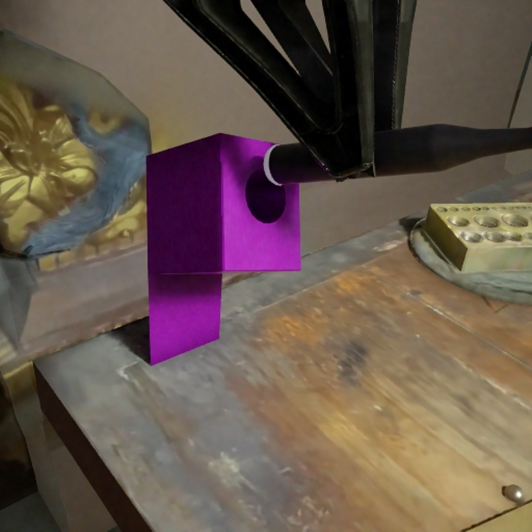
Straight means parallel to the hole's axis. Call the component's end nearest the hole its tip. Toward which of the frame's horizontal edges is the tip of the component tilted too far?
Toward the top edge
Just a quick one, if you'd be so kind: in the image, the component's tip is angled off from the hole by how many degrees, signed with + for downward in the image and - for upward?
-4.8°
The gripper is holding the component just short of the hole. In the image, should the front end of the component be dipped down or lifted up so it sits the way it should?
down
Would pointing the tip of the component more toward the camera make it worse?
Yes
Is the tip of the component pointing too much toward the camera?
Yes
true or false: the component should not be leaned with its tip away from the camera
false
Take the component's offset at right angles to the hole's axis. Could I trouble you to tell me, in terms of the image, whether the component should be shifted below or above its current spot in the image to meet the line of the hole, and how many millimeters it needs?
Below, 9.5 mm
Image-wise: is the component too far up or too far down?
Too far up
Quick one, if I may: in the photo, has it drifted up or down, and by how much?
Up, 9.5 mm
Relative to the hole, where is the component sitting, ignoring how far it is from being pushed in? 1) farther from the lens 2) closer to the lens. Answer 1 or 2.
2
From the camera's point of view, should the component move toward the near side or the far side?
Toward the far side.
